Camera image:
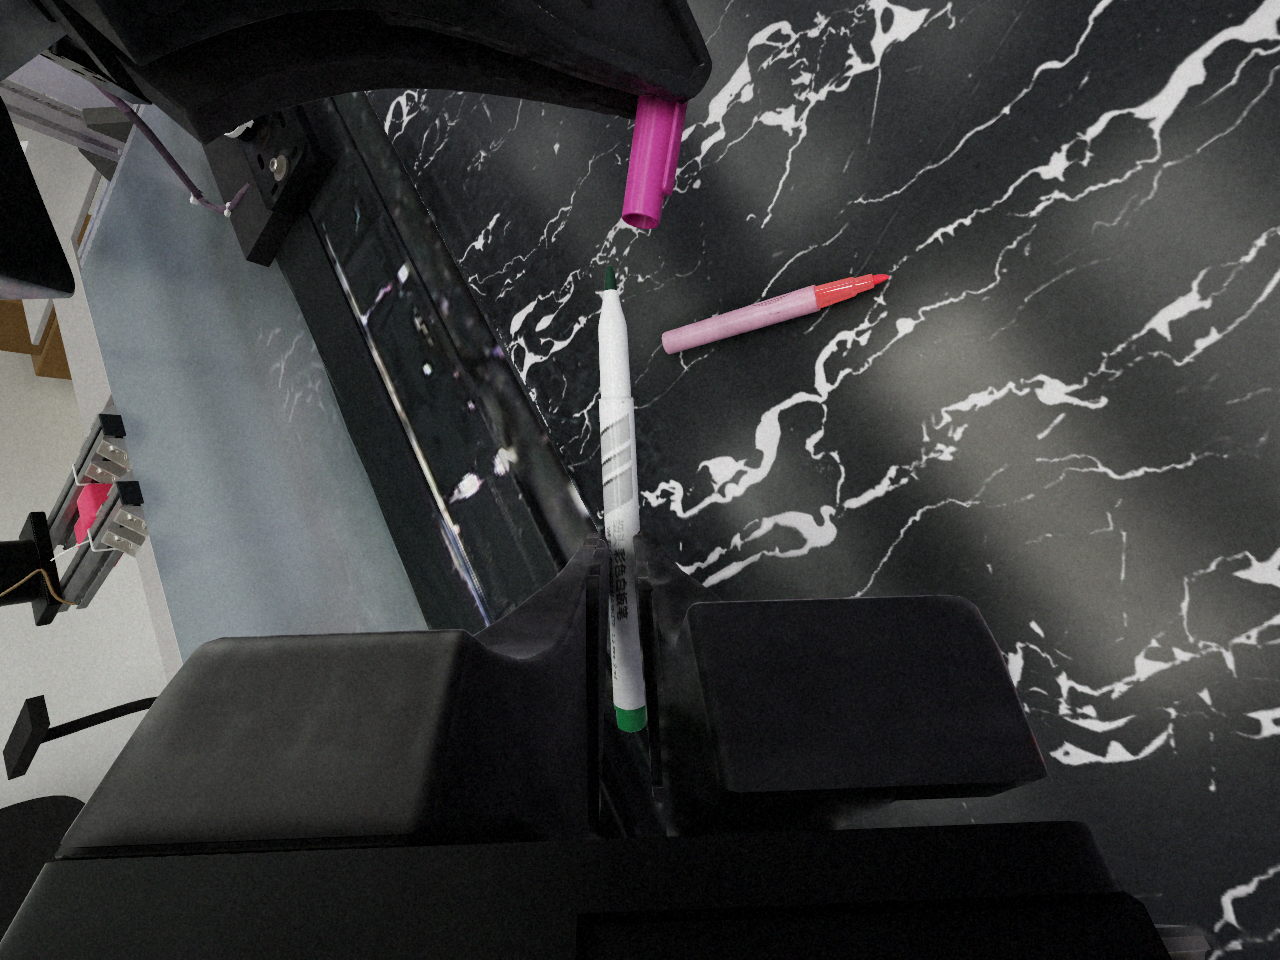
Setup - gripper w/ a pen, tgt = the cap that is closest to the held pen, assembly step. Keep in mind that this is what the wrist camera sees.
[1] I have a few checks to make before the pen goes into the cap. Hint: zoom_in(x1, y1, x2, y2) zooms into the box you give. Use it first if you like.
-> zoom_in(500, 160, 790, 450)
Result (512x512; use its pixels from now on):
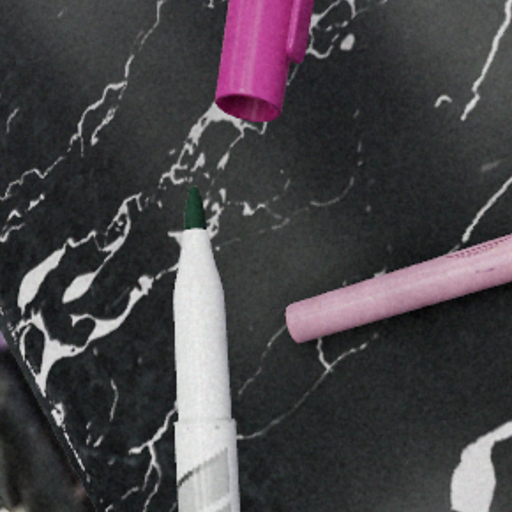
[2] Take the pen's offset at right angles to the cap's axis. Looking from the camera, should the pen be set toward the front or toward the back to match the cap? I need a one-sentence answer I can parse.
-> It should be set toward the back.
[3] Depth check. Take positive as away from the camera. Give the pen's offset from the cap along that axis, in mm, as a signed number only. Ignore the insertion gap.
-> -5.3
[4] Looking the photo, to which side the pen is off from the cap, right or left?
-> Left
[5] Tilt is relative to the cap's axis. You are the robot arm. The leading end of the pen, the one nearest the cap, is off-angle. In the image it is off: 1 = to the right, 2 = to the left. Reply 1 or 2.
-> 2
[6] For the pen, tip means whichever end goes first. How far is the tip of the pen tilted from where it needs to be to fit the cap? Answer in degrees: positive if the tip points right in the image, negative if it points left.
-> -12°
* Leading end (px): (193, 186)
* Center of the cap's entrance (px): (247, 108)
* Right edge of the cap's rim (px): (276, 114)
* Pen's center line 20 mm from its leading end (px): (199, 317)
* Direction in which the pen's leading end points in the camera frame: [-0.04, -0.99, -0.13]
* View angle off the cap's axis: 70°
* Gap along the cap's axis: 14.9 mm
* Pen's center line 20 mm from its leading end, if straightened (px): (174, 316)
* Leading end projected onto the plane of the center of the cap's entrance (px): (208, 86)
